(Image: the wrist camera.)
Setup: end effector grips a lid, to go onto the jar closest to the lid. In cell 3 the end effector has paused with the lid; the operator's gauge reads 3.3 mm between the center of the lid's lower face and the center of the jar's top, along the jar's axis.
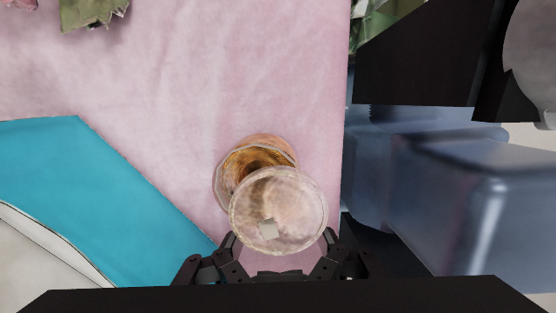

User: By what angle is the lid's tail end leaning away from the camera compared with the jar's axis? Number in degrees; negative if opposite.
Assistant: 1

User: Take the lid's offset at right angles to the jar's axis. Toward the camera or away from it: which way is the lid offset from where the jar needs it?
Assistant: Away

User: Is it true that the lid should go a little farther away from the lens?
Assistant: No
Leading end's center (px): (278, 209)
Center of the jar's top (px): (258, 187)
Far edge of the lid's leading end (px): (273, 247)
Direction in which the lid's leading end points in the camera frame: [-0.01, -0.30, 0.95]
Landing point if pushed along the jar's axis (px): (278, 207)
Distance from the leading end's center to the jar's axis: 28.4 mm
